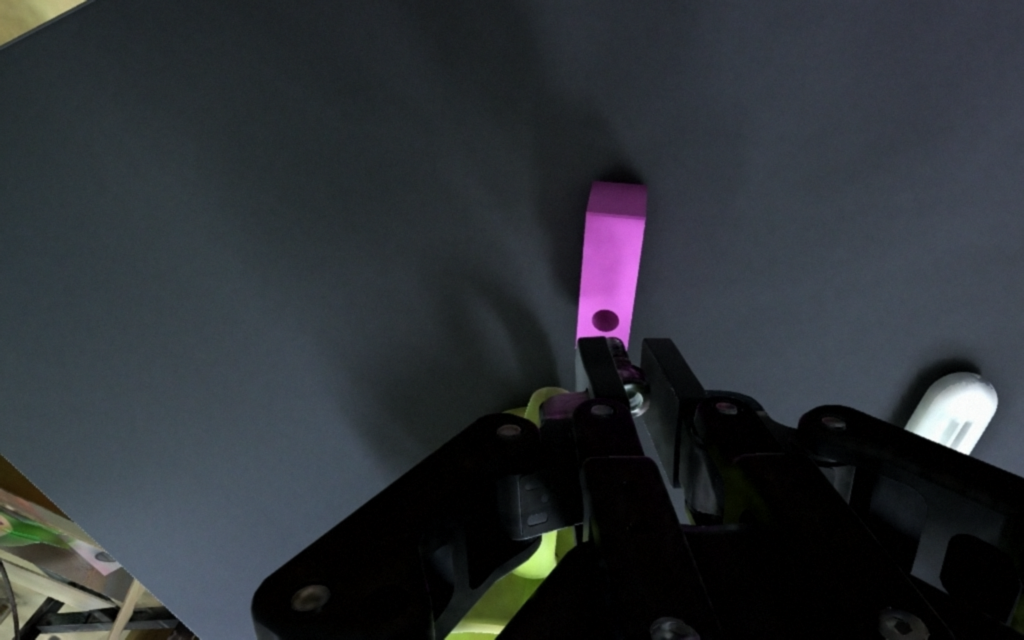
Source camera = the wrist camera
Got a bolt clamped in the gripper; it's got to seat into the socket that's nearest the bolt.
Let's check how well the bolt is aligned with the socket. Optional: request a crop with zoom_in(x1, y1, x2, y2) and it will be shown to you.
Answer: zoom_in(530, 250, 700, 420)
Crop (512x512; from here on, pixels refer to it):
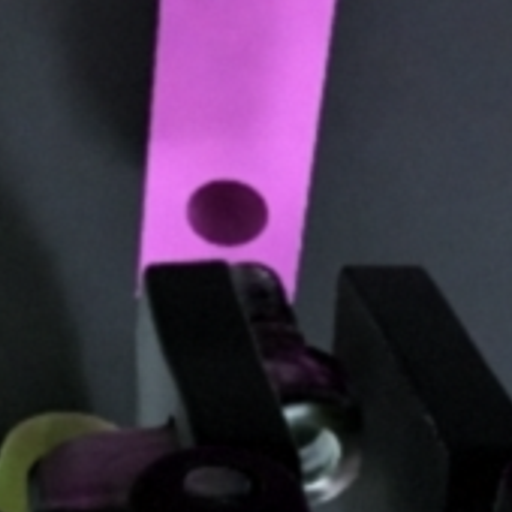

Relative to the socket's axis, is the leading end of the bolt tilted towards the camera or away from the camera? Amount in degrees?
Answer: Away, 5°

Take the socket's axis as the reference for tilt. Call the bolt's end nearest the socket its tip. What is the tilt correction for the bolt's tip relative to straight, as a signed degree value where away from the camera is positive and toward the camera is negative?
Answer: -5°

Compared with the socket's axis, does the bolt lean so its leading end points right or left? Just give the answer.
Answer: Left

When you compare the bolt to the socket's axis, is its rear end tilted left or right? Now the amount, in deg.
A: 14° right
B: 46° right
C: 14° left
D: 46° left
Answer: A

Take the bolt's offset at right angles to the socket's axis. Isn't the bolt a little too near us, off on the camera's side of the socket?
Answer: Yes

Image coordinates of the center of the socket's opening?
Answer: (227, 213)

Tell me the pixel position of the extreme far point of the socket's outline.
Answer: (223, 246)

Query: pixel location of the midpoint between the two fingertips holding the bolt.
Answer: (271, 365)

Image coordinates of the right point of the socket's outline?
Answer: (268, 218)

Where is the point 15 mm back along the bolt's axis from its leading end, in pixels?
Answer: (276, 390)

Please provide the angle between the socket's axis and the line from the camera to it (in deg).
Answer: 35°

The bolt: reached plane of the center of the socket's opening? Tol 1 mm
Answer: No

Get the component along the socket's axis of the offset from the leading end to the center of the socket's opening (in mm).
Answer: 18.5 mm

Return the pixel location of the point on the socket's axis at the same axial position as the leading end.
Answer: (213, 324)

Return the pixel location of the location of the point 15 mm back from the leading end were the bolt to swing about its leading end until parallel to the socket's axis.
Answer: (232, 399)

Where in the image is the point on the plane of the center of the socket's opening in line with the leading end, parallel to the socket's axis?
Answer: (254, 186)
